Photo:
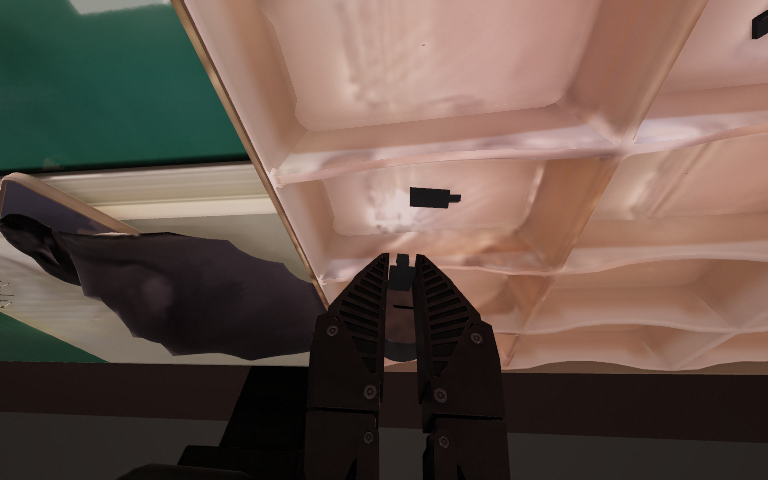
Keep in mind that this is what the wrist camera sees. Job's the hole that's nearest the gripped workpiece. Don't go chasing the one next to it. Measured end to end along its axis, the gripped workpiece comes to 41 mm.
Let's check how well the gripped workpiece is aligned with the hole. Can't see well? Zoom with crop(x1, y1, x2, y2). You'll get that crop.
crop(330, 190, 470, 330)
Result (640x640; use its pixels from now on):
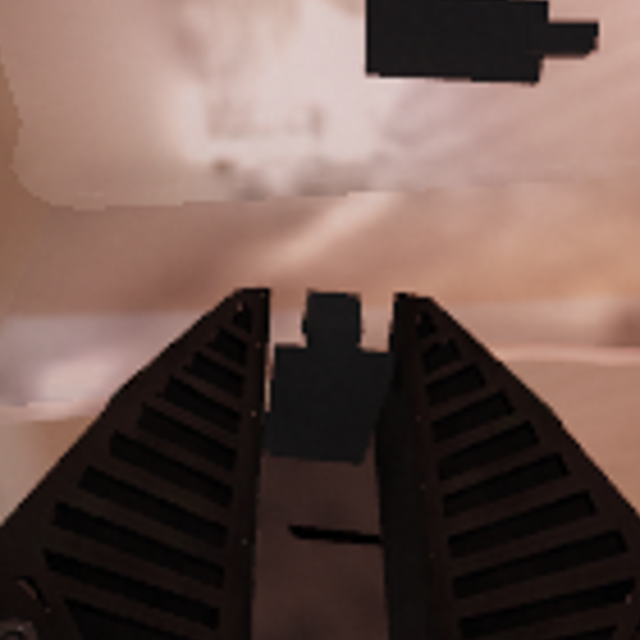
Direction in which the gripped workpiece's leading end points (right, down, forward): [-0.03, 0.59, 0.81]
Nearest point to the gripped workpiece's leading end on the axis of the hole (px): x=351, y=443
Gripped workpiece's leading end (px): x=312, y=460
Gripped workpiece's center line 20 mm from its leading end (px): x=324, y=393
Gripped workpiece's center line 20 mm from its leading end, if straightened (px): x=324, y=369
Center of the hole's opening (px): x=336, y=536

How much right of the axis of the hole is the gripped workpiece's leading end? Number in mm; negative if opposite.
-5.0

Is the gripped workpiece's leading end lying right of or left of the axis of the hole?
Left
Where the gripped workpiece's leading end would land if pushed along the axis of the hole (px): x=300, y=553

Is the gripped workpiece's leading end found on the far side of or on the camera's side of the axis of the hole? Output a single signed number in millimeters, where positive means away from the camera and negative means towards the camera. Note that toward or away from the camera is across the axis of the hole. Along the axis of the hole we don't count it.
-4.1

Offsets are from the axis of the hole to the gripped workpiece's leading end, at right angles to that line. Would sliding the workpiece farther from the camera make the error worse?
No

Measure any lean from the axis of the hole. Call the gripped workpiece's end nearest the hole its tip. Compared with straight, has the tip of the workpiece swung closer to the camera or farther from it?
farther

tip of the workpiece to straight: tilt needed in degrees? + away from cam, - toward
-10°

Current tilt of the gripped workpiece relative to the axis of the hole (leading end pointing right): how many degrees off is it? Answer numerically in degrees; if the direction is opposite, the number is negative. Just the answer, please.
-1
